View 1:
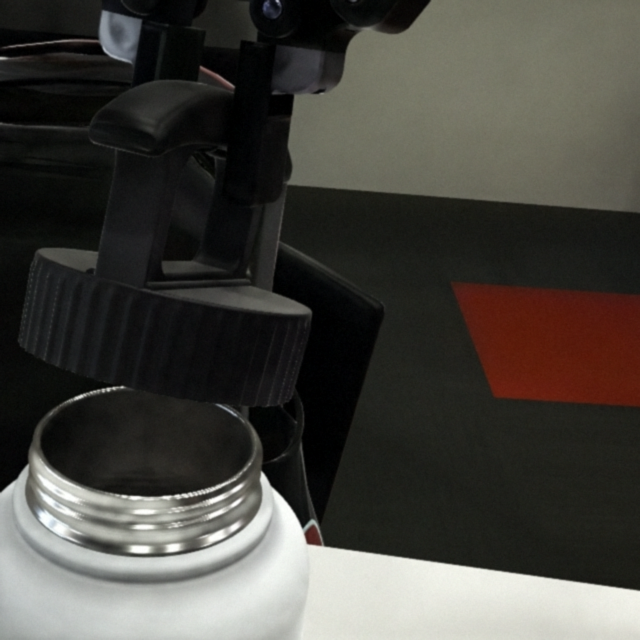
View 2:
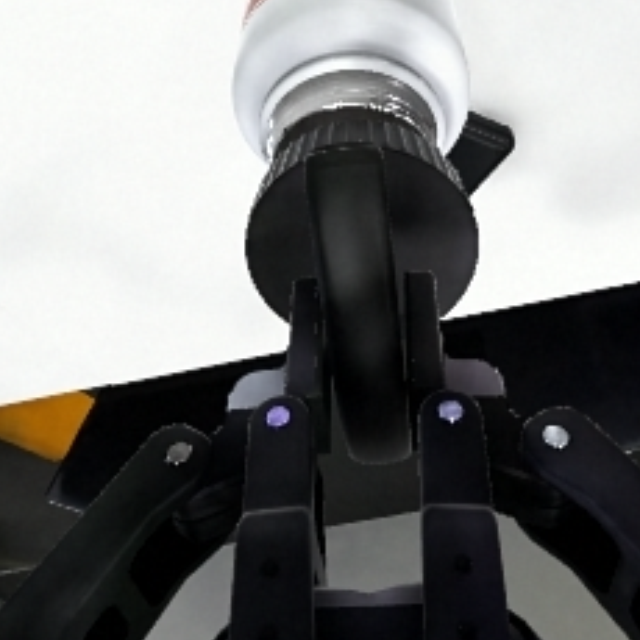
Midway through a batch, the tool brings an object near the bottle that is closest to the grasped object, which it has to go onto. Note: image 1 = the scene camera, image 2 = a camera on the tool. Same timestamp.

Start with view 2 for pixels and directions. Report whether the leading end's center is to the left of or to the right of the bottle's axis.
Right
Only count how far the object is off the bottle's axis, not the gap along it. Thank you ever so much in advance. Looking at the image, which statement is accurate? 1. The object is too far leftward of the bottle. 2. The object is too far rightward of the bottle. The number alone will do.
2
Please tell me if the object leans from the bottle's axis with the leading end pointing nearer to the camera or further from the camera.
Further
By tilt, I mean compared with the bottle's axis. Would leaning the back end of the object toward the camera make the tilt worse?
Yes
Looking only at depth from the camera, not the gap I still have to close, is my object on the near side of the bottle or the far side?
It's on the far side.
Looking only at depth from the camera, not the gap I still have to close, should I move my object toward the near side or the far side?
Toward the near side.
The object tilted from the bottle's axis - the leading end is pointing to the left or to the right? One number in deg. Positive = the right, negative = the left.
0
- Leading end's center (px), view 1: (157, 367)
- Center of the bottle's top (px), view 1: (147, 436)
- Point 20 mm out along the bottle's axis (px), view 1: (150, 367)
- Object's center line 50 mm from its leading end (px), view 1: (201, 168)
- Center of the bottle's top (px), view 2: (352, 170)
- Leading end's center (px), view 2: (360, 218)
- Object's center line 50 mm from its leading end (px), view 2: (364, 314)
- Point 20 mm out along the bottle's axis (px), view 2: (353, 213)
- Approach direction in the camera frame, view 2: [-0.01, -0.75, 0.66]
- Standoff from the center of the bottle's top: 21 mm
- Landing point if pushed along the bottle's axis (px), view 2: (359, 172)
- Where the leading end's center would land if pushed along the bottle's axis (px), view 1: (153, 441)
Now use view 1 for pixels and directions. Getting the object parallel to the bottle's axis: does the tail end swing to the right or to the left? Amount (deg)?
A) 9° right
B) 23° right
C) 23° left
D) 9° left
D
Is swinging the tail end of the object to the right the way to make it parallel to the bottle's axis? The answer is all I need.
No
